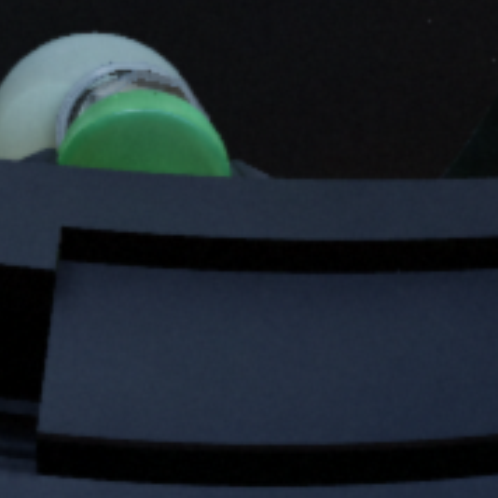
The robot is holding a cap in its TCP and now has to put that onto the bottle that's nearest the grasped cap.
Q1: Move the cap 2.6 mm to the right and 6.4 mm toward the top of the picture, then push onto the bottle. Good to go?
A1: Not yet. Swing the cap's back end 9 degrees to the right and 10 degrees toward the top of the picture, pivoting on its leading end. Then make that move, and guide it straight on.
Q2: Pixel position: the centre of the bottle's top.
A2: (148,130)
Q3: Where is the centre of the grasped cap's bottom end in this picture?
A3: (141,170)
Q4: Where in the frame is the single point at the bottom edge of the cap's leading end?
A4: (141,248)
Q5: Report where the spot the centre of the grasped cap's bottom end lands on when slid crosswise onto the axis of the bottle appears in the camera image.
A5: (158,129)
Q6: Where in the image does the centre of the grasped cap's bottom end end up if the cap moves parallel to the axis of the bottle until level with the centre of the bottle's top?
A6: (132,169)
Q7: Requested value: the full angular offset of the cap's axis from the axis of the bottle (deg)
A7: 14 degrees
